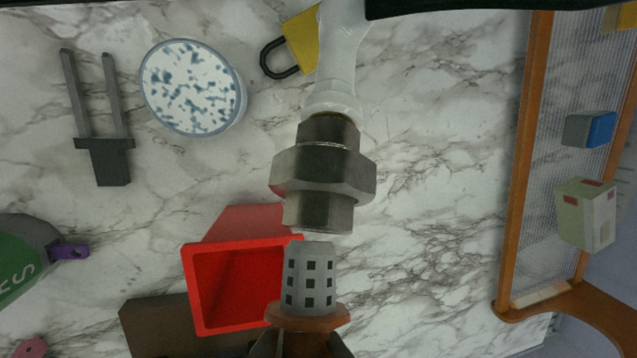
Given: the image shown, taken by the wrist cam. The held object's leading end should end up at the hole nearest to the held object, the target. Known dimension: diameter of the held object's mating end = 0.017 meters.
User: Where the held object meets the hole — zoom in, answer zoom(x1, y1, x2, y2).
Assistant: zoom(210, 168, 400, 358)
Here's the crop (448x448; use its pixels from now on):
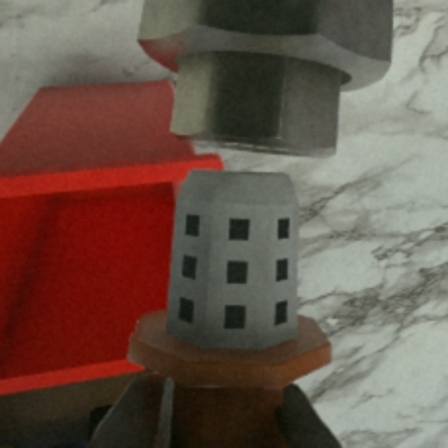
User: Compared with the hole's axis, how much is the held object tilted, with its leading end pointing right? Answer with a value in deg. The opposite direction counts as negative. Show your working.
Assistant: Leading end at [238, 171]
30 mm back along its center line: [226, 409]
If it were straight, that would be at [211, 409]
The difference has a component of 14.3 px right
At about 7.66 px/mm, that's 14.3 / 7.66 = 1.9 mm
Its back end leans asin(1.9 / 30) = 4° that way, so its leading end points left
=> -4
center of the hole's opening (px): [254, 149]
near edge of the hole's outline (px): [256, 145]
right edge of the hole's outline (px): [313, 155]
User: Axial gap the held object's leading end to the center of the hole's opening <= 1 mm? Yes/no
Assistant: no
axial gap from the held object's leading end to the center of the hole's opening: 3.7 mm
